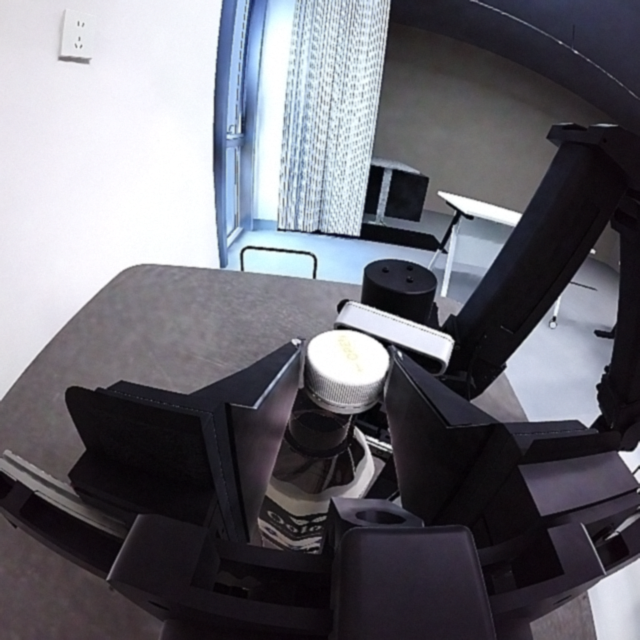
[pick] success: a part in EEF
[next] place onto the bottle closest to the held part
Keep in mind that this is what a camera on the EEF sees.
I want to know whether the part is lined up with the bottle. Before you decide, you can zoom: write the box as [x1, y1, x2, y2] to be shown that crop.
[250, 320, 430, 500]
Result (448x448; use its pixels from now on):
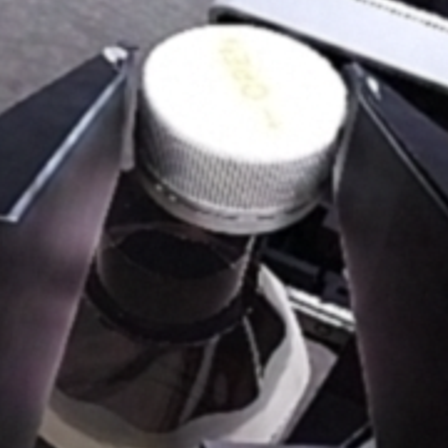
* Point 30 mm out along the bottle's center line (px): (206, 67)
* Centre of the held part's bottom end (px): (231, 159)
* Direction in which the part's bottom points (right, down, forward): [-0.10, 0.83, 0.54]
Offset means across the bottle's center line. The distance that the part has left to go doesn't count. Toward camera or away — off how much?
5.0 mm away from the camera.
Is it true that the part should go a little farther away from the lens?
No
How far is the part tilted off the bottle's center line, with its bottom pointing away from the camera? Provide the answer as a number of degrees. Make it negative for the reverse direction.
-2
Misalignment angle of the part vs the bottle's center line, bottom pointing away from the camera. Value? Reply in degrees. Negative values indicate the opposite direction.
-2
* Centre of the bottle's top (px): (179, 214)
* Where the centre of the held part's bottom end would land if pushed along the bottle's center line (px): (221, 198)
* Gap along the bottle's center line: 9.3 mm
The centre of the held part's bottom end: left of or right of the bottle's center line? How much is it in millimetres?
Right, 6.0 mm
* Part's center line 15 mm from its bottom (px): (246, 83)
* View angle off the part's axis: 46°
